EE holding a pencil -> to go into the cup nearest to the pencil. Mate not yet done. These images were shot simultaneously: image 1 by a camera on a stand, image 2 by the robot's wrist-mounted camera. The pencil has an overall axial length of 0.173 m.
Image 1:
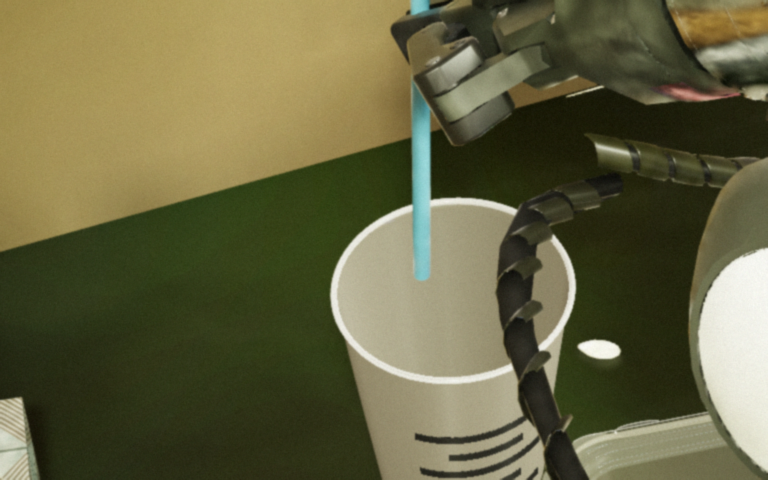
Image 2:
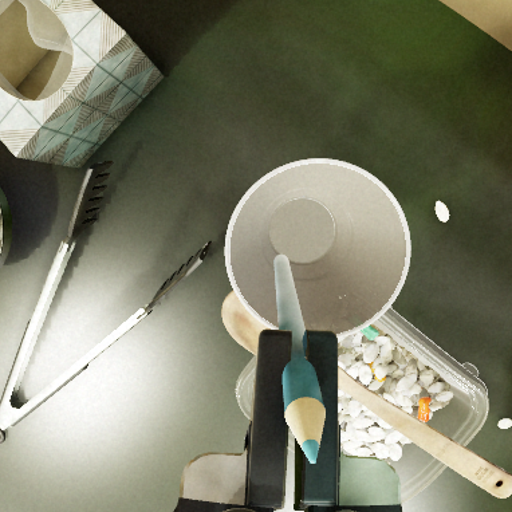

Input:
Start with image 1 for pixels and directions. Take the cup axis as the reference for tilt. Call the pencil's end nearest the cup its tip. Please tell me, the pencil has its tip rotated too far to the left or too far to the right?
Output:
Too far to the left.
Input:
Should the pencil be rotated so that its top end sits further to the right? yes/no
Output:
no
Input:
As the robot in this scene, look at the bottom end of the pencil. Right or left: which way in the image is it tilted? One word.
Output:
left
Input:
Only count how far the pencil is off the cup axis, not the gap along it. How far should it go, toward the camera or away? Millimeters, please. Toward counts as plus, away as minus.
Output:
-16.3 mm
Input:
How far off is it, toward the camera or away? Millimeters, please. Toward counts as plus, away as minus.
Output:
+16.3 mm
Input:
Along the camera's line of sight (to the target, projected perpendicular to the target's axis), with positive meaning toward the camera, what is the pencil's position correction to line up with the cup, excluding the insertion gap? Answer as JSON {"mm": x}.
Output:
{"mm": -16.3}
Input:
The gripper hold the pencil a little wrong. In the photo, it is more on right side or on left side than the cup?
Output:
Left side
